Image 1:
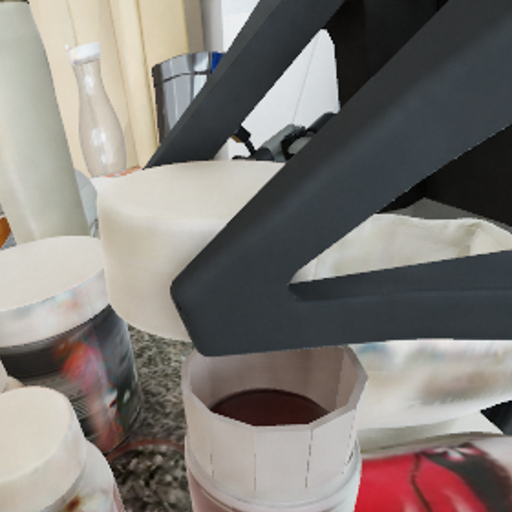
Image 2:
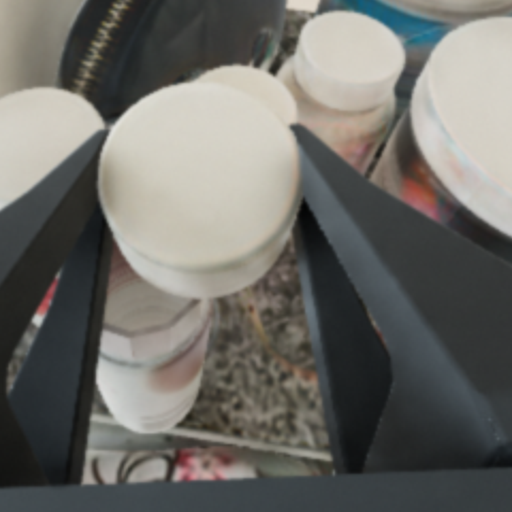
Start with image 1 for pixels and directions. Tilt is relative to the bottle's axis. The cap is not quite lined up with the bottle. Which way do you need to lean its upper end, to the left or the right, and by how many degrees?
To the left, 8°
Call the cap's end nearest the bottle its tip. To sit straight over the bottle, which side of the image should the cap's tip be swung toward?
Right
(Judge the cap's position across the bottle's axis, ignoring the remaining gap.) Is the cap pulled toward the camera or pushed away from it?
pushed
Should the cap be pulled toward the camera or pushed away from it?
pulled
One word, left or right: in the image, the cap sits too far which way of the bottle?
left
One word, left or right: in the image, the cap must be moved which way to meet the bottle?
right
